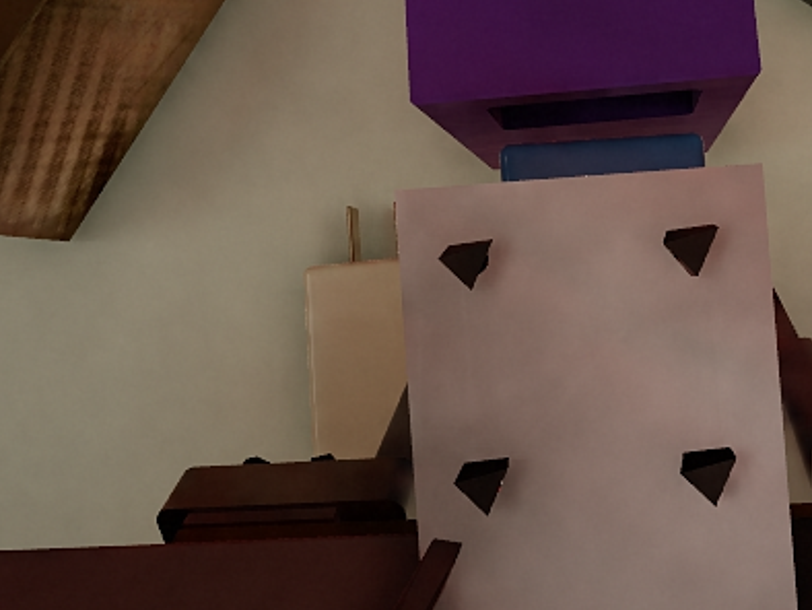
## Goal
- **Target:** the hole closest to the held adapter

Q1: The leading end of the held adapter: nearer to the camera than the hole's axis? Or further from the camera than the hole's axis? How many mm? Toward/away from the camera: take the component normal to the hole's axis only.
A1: 0.2 mm further

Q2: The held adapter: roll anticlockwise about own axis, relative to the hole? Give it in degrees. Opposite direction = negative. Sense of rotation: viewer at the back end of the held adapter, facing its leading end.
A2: -7.5

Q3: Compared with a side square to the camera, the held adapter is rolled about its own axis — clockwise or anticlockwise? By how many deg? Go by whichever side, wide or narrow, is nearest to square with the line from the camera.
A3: 6.3° clockwise

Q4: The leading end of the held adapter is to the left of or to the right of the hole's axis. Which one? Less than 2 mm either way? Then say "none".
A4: none

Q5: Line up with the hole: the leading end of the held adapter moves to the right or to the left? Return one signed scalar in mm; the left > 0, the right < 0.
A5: -0.3
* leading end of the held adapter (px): (596, 141)
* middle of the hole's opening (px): (595, 111)
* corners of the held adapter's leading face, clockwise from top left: (502, 137), (699, 125), (678, 144), (503, 155)
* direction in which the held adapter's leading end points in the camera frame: [-0.07, -0.99, 0.14]
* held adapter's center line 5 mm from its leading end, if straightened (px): (598, 167)
